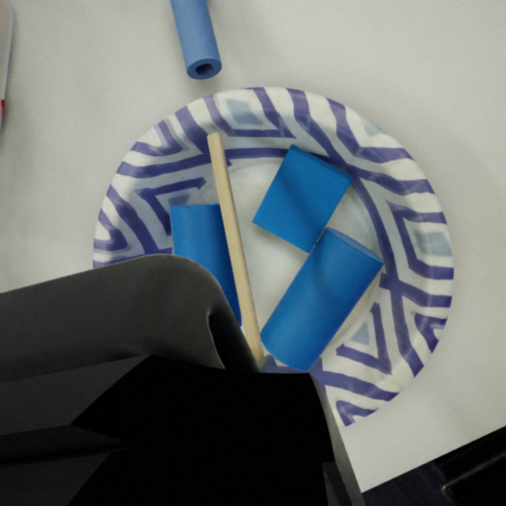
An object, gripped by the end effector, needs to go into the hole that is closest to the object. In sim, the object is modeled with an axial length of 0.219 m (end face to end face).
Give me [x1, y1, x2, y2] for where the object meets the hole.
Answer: [100, 20, 300, 220]
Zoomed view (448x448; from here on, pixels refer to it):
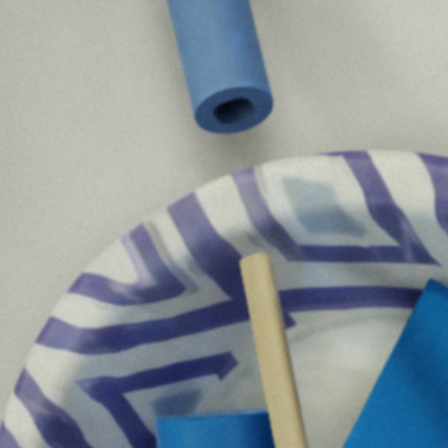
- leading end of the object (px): (255, 260)
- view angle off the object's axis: 62°
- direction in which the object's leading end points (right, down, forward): [-0.19, -0.97, 0.17]
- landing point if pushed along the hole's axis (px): (215, 92)
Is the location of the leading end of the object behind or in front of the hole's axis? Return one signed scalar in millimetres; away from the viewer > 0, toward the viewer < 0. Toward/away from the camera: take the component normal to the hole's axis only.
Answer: -7.1
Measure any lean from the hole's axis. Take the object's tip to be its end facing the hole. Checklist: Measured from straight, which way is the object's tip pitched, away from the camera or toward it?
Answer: The tip is pitched 6° away from the camera.
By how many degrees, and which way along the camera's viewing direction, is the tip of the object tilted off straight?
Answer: 6° away from the camera
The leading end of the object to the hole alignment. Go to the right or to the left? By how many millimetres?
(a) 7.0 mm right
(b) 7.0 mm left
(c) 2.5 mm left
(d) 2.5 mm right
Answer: d
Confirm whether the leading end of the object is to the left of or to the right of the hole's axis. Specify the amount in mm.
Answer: left, 2.5 mm
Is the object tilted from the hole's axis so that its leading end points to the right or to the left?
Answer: right
